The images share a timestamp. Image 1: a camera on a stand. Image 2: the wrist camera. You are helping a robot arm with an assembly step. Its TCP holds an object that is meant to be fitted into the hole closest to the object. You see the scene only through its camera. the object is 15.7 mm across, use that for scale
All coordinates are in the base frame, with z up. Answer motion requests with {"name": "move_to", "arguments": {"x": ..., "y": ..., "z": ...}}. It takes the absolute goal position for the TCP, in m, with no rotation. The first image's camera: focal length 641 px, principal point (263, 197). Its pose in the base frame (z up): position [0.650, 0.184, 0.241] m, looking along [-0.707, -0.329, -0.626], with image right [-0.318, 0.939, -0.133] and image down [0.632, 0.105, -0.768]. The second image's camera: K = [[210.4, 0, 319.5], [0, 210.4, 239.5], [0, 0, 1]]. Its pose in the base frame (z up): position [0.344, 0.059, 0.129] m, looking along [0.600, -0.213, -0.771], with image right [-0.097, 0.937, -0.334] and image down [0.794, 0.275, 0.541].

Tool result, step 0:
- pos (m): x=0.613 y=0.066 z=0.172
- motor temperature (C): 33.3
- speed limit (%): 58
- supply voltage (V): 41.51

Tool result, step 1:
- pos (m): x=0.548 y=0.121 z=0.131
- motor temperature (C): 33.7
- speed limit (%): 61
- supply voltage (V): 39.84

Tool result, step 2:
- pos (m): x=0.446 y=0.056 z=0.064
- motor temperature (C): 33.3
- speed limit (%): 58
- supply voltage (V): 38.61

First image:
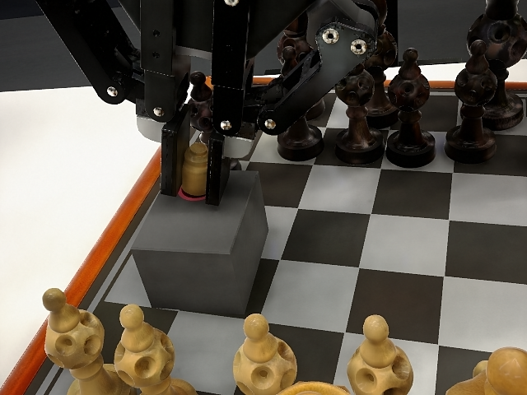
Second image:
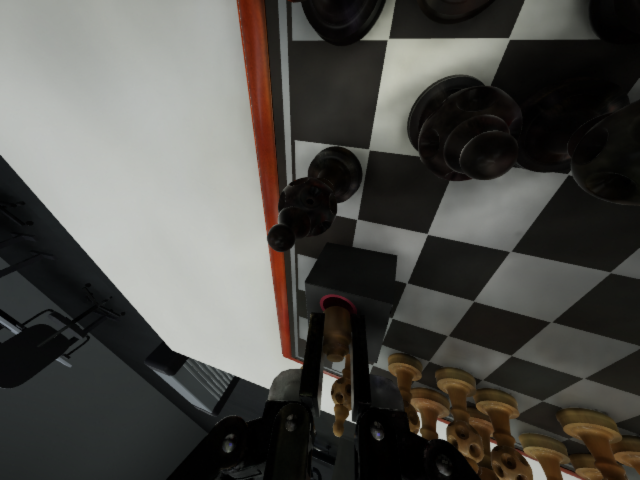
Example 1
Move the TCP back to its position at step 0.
{"name": "move_to", "arguments": {"x": 0.613, "y": 0.066, "z": 0.172}}
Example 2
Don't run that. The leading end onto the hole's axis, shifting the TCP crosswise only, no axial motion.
{"name": "move_to", "arguments": {"x": 0.444, "y": 0.056, "z": 0.064}}
